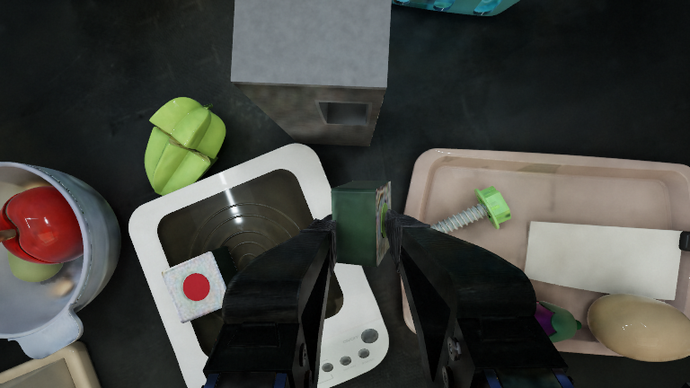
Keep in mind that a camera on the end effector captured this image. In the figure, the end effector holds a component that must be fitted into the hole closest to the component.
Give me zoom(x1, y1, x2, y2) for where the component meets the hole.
zoom(250, 0, 520, 270)
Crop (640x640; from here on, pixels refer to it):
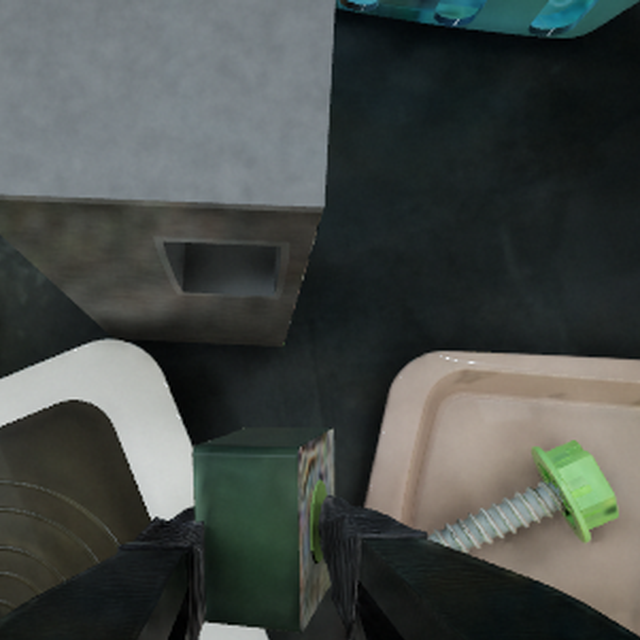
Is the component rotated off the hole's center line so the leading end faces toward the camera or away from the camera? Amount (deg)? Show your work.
If it were straight, the component would be seen about 88° from end-on
It's seen about 97° from end-on
Its tail end leans 97 - 88 = 9° away from the camera, so its leading end points toward the camera
So: 9° toward
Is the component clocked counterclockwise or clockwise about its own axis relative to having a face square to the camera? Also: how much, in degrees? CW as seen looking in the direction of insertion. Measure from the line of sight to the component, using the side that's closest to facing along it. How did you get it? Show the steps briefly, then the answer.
Across its leading end, its midline runs from (223, 435) to (318, 436)
Square to the camera, that would run from (220, 437) to (319, 434)
So it's rolled about 16° counterclockwise
So: 16° counterclockwise
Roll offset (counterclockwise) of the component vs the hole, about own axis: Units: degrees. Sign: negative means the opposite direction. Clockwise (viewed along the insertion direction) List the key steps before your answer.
Across its leading end, its midline runs from (223, 435) to (318, 436)
Matched to the hole, that would run from (220, 437) to (318, 434)
So it's rolled about 17° counterclockwise
So: 17
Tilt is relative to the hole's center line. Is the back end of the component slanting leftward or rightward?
It slants rightward.
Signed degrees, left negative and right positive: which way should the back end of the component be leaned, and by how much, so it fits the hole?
-5°
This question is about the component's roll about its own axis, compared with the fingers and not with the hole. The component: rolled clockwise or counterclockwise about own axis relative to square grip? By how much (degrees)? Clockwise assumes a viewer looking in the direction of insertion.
18° counterclockwise
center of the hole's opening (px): (225, 272)
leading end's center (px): (269, 435)
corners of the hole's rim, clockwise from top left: (160, 241), (283, 246), (275, 296), (181, 292)
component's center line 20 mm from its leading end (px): (271, 524)
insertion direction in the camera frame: [0.05, -1.00, 0.00]
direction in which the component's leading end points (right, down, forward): [-0.03, -0.99, -0.15]
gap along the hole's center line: 35.4 mm
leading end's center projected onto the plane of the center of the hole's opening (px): (278, 274)
